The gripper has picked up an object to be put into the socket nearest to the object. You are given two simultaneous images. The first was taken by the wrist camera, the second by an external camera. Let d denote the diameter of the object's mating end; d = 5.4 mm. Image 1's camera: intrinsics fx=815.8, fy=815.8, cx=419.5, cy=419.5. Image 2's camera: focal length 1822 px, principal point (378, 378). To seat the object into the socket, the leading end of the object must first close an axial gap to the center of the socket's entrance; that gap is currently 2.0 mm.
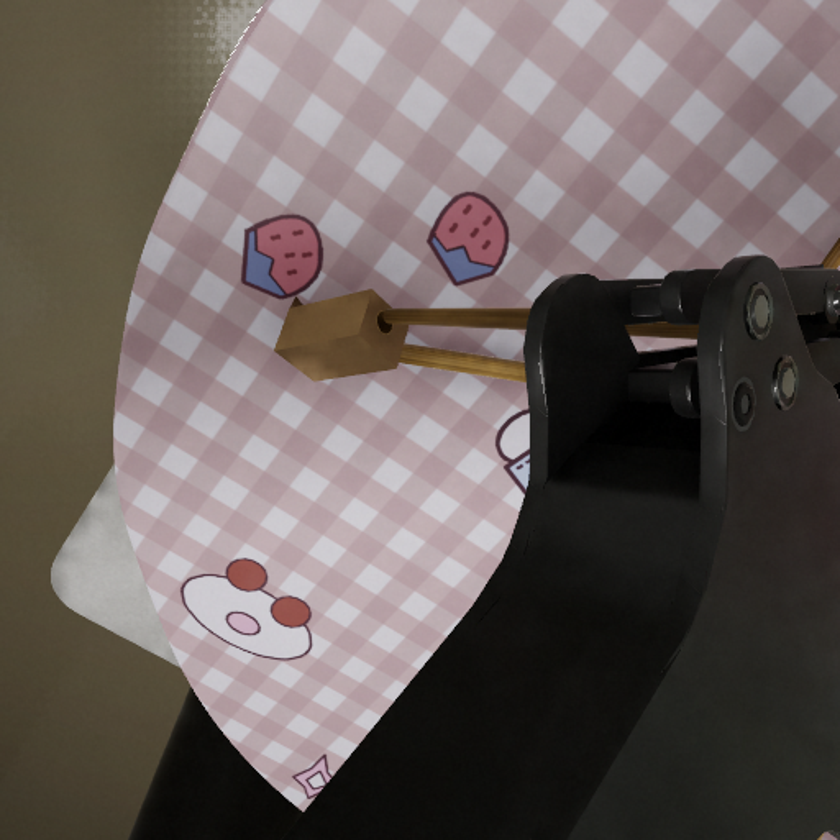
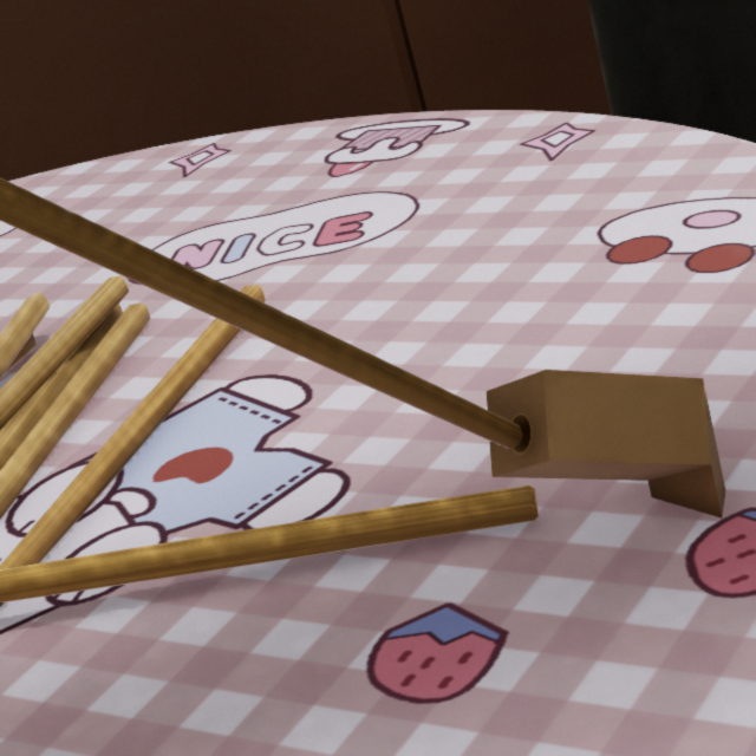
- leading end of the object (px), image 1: (387, 316)
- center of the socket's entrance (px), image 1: (384, 322)
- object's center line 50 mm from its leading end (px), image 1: (487, 318)
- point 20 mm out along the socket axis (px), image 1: (432, 312)
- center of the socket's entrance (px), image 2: (520, 433)
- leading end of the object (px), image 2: (516, 438)
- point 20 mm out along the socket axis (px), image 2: (433, 430)
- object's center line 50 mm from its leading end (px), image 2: (315, 345)
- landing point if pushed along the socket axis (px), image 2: (524, 438)
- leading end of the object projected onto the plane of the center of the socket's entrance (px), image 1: (383, 316)
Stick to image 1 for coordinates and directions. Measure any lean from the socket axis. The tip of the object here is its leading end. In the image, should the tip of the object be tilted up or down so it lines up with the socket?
down
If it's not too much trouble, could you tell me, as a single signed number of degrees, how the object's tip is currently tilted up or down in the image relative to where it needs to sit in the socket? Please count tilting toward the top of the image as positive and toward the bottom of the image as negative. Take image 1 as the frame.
+7°
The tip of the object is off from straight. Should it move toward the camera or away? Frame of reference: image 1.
toward
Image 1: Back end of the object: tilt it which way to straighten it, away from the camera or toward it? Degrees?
Away from the camera, 18°
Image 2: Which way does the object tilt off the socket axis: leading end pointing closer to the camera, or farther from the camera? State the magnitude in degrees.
farther, 5°
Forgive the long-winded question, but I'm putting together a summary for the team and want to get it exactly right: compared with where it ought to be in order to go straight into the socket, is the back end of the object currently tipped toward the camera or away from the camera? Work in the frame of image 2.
Toward
